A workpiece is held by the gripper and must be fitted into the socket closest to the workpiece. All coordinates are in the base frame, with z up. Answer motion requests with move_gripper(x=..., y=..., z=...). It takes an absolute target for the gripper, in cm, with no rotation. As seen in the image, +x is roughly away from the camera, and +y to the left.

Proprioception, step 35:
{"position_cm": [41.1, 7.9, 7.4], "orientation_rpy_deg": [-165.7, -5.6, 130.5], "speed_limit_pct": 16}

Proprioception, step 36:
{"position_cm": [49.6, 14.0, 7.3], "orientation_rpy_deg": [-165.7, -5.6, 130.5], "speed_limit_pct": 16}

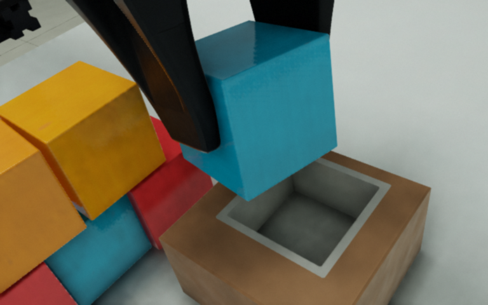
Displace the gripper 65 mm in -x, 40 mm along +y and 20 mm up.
move_gripper(x=43.1, y=18.0, z=9.3)
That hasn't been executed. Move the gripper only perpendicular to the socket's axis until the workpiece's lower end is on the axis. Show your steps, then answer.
Now at [49.6, 14.0, 7.3]
Move by [-0.7, -1.4, 0.0]
x: 49.6 - 0.7 = 48.9
y: 14.0 - 1.4 = 12.6
z: 7.3 + 0.0 = 7.3
Answer: move_gripper(x=48.9, y=12.6, z=7.3)
